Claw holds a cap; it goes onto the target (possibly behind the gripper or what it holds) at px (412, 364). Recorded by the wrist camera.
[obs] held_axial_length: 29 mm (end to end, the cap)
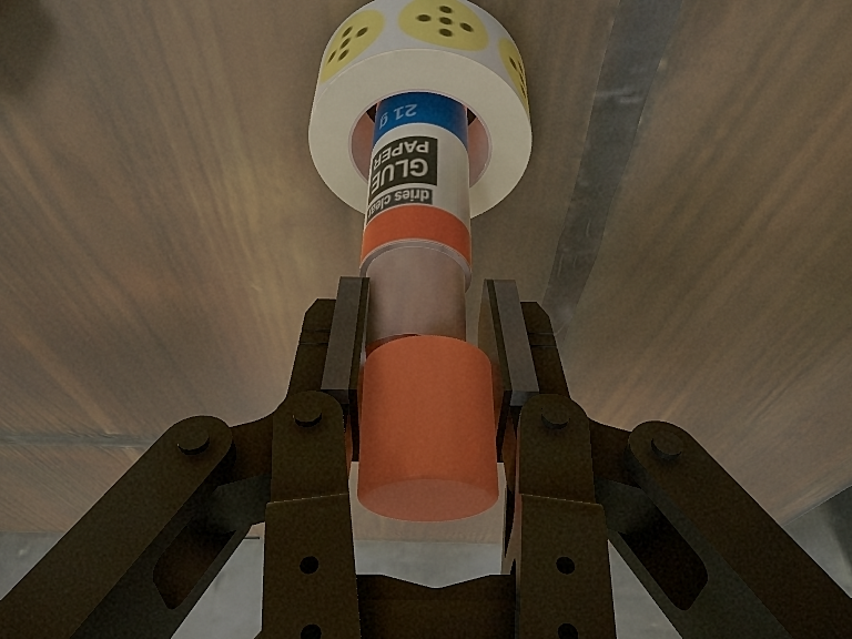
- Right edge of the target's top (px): [467, 365]
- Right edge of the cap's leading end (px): [490, 370]
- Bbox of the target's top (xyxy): [357, 334, 466, 390]
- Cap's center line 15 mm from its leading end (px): [427, 434]
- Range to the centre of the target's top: 13.8 cm
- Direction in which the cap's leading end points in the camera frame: [0.00, -0.82, 0.57]
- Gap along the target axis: 3.1 mm
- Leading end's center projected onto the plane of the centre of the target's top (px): [427, 357]
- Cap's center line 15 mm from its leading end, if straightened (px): [426, 434]
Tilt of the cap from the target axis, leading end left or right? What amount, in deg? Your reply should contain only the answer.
1 deg left
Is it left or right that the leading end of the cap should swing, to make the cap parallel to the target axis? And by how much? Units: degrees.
1 deg right
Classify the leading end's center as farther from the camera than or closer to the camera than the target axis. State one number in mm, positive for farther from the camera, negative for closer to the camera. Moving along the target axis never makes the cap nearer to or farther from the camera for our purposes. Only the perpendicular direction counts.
-3.0
